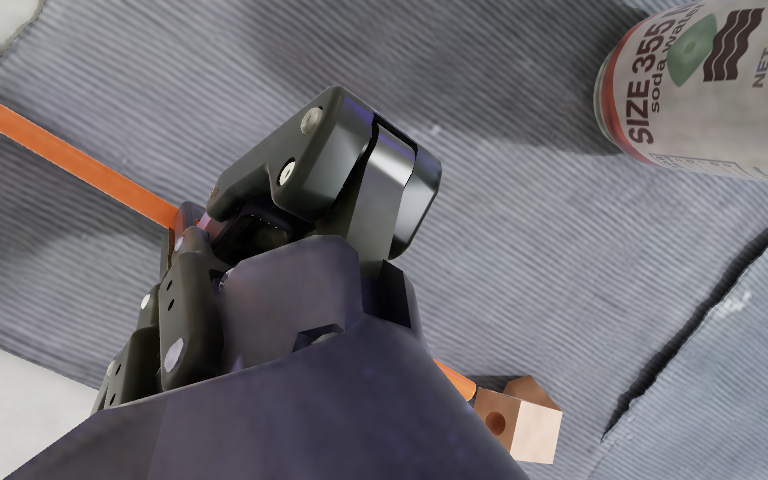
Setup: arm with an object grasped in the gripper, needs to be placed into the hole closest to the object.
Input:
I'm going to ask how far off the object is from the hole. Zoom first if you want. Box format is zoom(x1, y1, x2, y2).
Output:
zoom(420, 330, 560, 470)
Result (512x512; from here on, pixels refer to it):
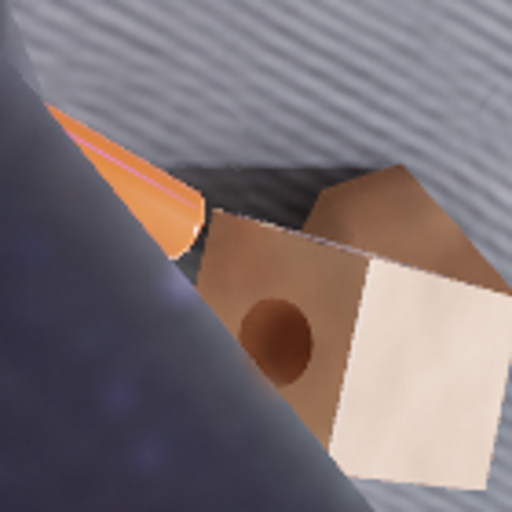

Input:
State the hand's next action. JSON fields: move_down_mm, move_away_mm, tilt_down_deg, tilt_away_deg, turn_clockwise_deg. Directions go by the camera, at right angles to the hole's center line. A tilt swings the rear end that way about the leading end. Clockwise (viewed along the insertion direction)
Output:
{"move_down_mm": 9.8, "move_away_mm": -4.5, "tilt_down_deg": 15, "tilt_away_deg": -27, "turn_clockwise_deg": 0}

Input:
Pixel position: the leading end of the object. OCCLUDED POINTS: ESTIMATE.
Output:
x=182, y=225

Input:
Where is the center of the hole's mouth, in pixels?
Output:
x=275, y=341

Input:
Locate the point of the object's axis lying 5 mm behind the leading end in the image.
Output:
x=146, y=204

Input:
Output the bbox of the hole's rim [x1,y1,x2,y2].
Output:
[238, 297, 312, 386]

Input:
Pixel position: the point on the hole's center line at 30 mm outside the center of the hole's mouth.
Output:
x=122, y=311

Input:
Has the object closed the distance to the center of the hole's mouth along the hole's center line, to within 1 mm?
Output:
No

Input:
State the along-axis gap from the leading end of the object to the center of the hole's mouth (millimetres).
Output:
15 mm

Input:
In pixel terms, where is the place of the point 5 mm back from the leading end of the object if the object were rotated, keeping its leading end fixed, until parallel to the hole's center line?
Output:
x=157, y=218

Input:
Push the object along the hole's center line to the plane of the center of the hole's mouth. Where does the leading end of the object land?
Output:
x=254, y=244

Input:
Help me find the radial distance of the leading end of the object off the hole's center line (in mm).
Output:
11 mm
